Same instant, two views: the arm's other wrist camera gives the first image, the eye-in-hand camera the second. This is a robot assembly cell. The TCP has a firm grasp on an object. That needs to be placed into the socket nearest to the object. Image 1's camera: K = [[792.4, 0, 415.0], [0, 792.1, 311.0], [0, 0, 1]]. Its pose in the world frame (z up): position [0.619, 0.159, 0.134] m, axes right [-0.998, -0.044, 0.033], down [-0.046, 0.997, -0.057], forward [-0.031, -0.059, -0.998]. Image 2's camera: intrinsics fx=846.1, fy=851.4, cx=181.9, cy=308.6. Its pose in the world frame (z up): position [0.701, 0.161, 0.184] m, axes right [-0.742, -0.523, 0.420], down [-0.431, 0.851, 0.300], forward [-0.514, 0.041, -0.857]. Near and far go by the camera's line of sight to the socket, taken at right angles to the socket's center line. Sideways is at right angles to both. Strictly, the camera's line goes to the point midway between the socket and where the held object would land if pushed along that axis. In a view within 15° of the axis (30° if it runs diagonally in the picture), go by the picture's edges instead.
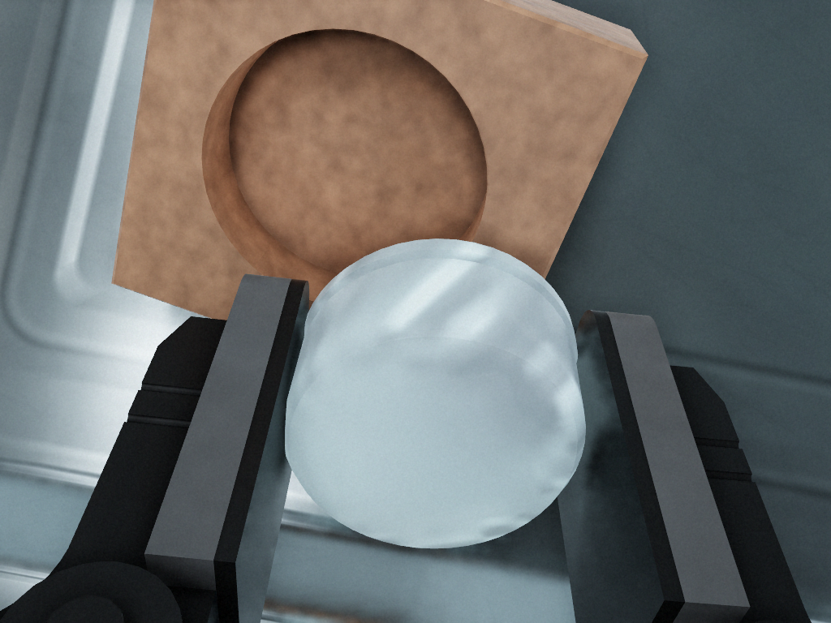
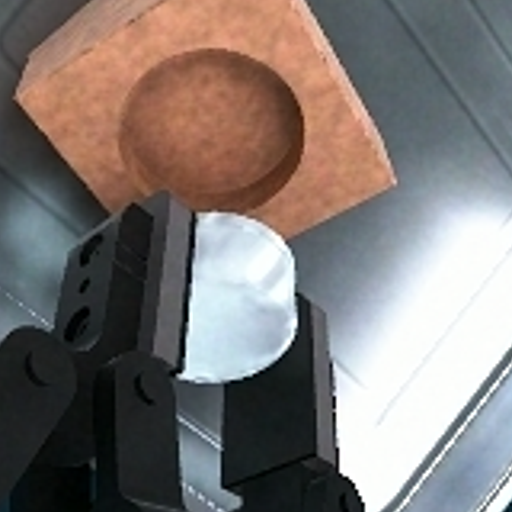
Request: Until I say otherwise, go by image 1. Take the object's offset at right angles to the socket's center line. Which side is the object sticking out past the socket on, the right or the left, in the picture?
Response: right
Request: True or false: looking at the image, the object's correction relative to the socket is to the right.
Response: False
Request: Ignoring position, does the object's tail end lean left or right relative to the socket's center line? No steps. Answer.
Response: Right
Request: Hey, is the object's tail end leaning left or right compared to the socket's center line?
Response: Right
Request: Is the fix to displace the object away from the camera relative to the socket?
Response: No
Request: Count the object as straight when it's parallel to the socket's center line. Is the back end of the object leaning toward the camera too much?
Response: No
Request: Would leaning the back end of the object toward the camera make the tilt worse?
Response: No
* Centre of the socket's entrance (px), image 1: [342, 179]
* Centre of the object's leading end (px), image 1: [437, 353]
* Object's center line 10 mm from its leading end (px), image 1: [437, 409]
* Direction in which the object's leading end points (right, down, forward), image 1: [0.02, -0.56, 0.83]
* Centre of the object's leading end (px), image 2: [212, 271]
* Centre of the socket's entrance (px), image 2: [210, 139]
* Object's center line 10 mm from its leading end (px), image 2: [213, 309]
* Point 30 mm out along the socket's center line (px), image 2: [211, 225]
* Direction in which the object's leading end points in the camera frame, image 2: [0.00, -0.75, 0.66]
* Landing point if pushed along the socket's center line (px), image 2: [211, 231]
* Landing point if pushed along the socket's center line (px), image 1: [448, 301]
